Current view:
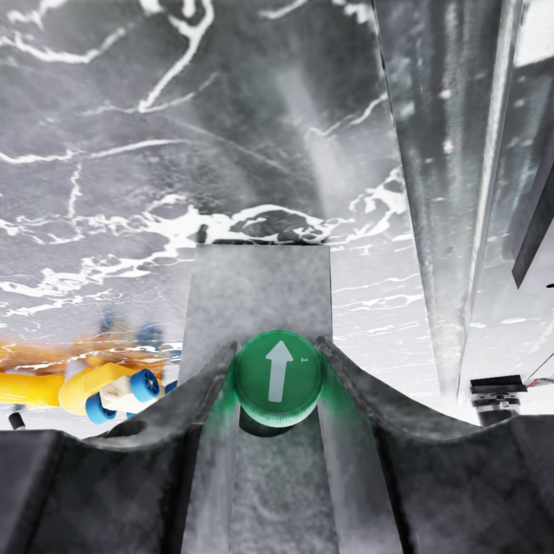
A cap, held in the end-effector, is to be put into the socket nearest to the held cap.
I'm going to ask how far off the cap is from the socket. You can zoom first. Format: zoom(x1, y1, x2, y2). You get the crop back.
zoom(170, 250, 370, 450)
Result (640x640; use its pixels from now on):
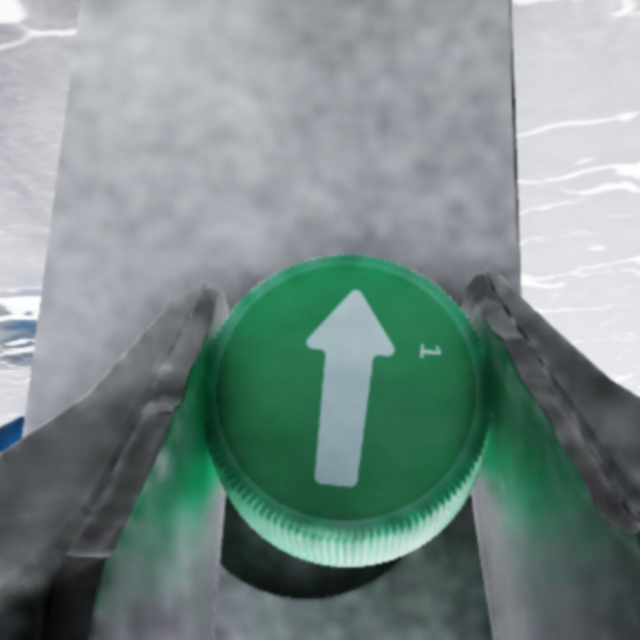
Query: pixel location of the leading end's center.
(348, 422)
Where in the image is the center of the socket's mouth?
(308, 455)
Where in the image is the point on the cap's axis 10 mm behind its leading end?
(346, 394)
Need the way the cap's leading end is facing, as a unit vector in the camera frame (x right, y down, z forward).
[0.02, 0.51, 0.86]
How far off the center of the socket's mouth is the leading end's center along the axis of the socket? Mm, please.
Unclear from nearly end-on: probably 9 to 26 mm. A side view would help.
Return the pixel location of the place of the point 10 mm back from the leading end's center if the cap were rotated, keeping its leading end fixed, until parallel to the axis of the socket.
(346, 404)
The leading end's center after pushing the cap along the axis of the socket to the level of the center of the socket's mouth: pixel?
(350, 451)
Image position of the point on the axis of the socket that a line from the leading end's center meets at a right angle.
(301, 427)
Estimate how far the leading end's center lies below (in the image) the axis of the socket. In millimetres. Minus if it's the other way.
-1
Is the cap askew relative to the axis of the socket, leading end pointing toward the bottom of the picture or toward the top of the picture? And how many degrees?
Down, 5°
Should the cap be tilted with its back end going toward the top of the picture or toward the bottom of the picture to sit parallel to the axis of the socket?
Down
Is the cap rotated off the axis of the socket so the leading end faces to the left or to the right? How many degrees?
0°
